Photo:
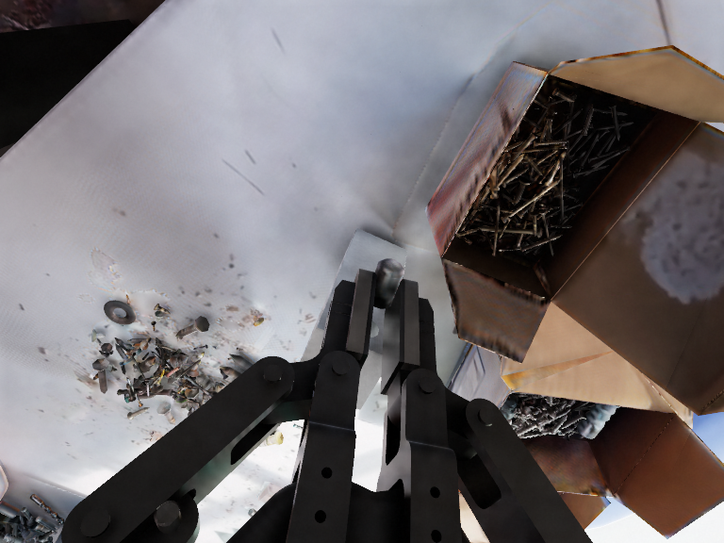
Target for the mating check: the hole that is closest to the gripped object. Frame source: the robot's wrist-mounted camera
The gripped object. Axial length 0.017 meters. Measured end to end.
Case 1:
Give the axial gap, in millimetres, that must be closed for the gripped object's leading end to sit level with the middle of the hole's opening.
16.8 mm
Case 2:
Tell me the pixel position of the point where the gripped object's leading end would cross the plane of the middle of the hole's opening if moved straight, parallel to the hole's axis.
[362, 330]
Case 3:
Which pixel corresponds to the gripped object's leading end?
[379, 299]
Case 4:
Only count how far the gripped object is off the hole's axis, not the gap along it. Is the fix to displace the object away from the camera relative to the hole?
Yes
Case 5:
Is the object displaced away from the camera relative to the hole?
No
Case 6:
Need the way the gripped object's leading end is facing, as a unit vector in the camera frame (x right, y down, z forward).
[-0.24, 0.76, 0.60]
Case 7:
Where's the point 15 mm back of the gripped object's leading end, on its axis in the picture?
[390, 269]
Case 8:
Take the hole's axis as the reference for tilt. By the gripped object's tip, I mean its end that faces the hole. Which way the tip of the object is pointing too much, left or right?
It points too much to the right.
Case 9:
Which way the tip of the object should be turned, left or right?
It should be turned to the left.
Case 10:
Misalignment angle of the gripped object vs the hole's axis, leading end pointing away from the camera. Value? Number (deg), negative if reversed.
6.3
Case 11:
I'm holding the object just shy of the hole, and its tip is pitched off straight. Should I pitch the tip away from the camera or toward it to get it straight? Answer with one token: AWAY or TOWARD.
TOWARD
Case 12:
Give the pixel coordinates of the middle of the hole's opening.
[364, 326]
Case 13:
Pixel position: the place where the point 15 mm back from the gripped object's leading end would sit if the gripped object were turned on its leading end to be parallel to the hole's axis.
[395, 269]
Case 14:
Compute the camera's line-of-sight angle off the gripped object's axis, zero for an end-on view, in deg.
50.2°
